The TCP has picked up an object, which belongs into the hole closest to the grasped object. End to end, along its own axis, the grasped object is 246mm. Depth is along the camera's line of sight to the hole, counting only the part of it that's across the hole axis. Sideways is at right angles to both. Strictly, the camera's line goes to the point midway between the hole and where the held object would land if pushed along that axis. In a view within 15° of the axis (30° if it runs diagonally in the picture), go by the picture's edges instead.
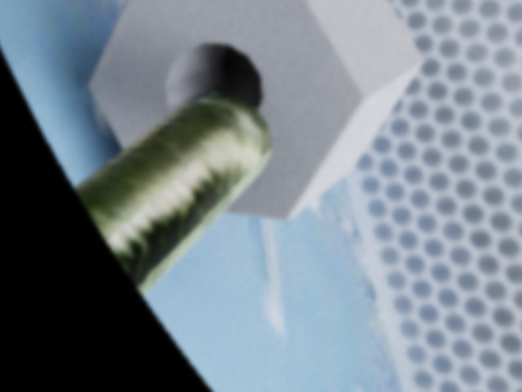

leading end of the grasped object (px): x=219, y=140
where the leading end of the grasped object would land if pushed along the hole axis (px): x=262, y=116
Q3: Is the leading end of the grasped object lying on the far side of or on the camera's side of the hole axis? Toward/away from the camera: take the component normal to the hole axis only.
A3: camera's side
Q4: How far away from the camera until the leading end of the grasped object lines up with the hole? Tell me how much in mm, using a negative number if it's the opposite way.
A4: 9
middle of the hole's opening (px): x=212, y=91
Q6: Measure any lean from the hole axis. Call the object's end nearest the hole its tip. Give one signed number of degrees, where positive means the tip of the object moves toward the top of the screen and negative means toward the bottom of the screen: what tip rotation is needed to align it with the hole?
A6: -6
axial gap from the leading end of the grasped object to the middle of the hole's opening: 27 mm
